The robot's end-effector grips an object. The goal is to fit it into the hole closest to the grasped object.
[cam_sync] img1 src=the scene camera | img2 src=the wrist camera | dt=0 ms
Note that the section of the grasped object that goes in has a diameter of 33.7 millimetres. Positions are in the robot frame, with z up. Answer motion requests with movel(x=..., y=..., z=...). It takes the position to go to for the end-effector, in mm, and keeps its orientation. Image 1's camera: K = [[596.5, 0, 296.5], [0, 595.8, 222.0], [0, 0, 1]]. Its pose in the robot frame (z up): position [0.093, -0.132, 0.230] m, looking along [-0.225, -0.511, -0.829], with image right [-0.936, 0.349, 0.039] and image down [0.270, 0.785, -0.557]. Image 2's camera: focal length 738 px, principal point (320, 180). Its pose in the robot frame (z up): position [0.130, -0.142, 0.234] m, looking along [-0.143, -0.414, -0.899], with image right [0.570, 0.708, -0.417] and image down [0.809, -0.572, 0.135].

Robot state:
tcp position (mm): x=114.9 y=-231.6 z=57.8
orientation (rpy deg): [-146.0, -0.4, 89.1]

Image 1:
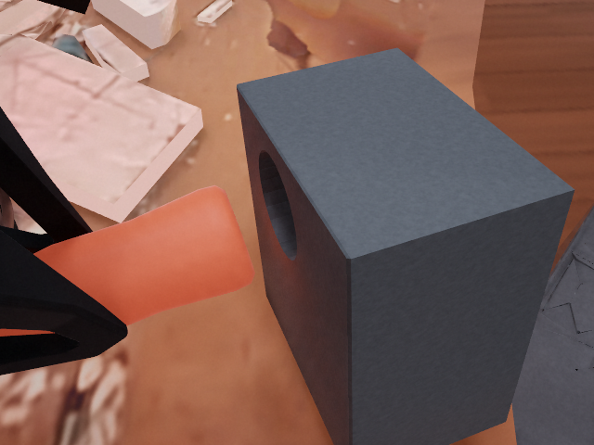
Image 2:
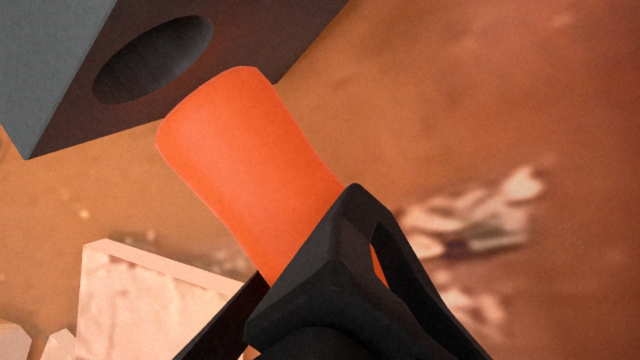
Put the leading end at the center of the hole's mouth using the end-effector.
movel(x=103.1, y=-230.6, z=68.2)
